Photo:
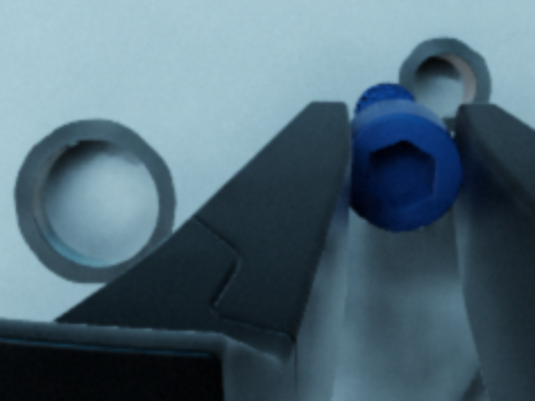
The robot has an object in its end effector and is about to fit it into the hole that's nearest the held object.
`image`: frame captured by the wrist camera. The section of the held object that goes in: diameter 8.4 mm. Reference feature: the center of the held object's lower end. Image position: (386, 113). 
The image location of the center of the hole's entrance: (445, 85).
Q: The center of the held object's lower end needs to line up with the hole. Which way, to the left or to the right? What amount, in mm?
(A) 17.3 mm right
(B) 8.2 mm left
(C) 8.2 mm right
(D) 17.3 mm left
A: C
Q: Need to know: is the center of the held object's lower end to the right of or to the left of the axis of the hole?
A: left
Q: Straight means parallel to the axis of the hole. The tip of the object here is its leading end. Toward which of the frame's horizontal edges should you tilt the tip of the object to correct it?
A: Toward the bottom edge
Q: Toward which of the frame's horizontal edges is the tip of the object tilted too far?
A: Toward the top edge
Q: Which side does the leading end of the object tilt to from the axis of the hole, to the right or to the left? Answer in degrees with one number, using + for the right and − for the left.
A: 3
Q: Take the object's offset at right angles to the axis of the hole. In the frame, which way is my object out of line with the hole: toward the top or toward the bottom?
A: bottom
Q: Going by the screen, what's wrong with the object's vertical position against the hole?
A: It's low
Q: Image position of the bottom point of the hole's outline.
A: (445, 118)
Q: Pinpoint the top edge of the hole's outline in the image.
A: (444, 52)
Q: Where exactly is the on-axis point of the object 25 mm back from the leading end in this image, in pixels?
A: (400, 161)
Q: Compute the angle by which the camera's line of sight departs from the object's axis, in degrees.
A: 13°
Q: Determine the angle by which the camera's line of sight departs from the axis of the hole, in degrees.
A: 10°
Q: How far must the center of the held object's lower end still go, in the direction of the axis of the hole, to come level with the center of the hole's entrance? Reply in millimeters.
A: Hard to tell from nearly end-on: roughly 0 to 7 mm. A look from the side would help.
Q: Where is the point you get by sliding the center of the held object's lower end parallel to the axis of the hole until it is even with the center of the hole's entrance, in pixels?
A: (383, 113)
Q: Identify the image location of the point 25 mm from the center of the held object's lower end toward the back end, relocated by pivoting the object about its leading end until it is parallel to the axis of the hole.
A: (413, 112)
